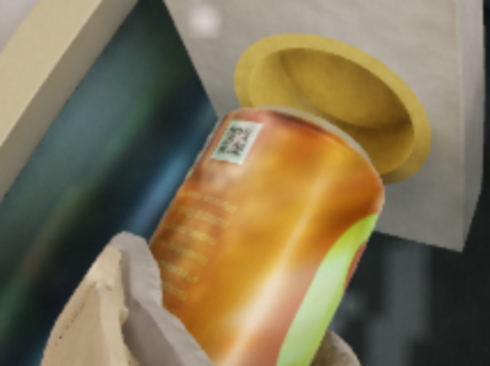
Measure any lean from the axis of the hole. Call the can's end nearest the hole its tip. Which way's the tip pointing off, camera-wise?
Toward the camera.

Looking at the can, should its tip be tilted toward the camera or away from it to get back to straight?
away

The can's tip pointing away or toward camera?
toward

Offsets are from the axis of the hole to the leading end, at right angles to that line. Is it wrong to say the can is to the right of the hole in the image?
Yes
